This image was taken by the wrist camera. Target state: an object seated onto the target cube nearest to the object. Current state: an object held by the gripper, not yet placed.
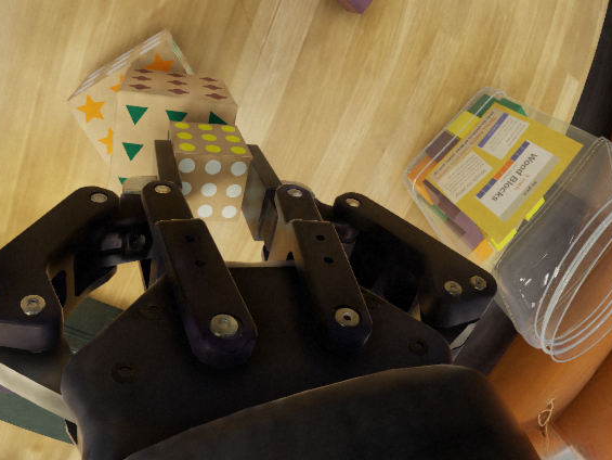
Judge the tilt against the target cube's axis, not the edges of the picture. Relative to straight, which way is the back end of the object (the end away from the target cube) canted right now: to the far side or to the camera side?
Far side

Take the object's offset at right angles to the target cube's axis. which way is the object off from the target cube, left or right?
right

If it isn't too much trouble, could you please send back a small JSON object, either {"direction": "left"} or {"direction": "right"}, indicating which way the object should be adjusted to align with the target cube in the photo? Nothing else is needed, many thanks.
{"direction": "left"}

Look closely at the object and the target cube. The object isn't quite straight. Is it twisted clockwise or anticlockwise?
anticlockwise

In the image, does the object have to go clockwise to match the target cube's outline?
Yes.

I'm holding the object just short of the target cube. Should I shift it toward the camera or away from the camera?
I should shift it away from the camera.

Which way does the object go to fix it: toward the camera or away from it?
Away from the camera, 2.2 mm.

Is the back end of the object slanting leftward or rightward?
It slants rightward.

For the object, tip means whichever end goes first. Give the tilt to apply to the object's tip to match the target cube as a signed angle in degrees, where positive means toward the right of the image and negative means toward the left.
+3.3°
